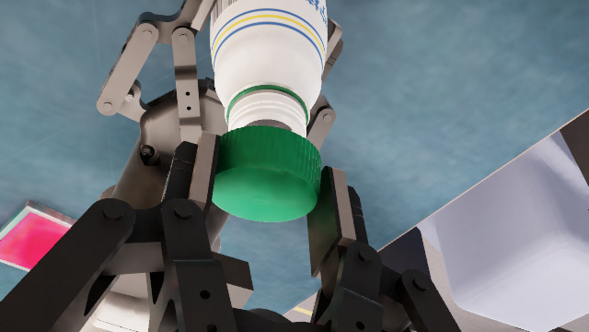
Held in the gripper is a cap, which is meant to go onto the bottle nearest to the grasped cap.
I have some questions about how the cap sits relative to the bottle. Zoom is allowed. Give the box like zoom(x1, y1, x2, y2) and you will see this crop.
zoom(120, 0, 430, 310)
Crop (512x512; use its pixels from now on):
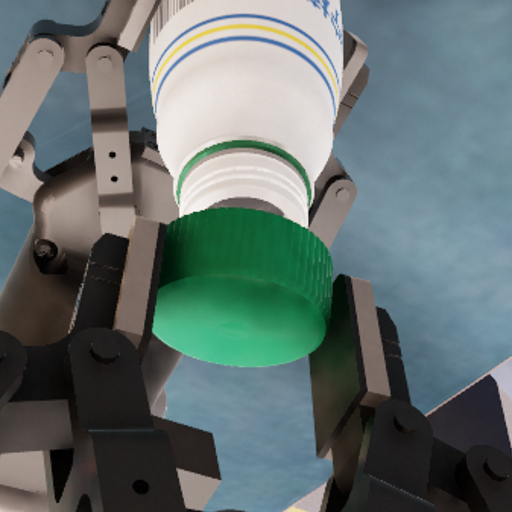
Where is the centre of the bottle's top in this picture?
[243, 232]
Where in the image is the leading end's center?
[242, 263]
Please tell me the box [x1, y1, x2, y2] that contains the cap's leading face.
[151, 206, 333, 310]
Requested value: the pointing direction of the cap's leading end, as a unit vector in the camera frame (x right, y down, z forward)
[0.07, -0.83, 0.55]
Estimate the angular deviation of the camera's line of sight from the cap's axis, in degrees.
56.3
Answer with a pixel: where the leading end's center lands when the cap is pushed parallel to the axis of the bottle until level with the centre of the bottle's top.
[244, 177]
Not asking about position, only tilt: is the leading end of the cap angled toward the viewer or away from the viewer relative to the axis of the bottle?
toward
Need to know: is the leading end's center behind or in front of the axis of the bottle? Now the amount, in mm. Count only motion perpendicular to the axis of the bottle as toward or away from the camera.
20 mm in front
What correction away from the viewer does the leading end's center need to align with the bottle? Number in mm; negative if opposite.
20
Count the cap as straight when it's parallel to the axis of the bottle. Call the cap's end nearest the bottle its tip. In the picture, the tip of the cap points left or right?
right
